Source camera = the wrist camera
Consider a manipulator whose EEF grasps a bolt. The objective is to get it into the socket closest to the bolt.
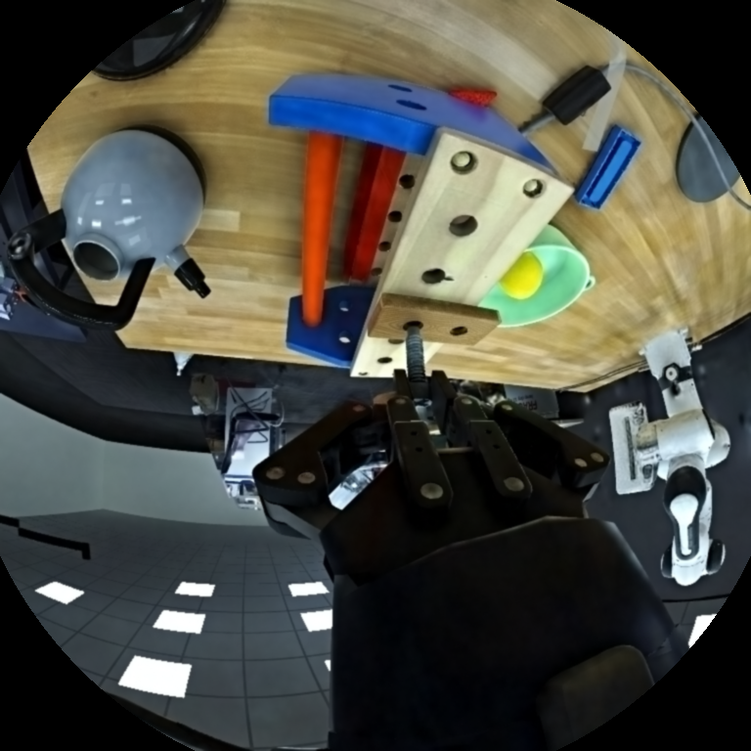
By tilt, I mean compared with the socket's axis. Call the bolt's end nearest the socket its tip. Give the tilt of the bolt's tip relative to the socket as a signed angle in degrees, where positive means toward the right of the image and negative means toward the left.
+3°
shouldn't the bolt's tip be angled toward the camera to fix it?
yes
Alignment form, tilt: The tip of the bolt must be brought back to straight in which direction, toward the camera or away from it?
The tip must be brought back 5° toward the camera.
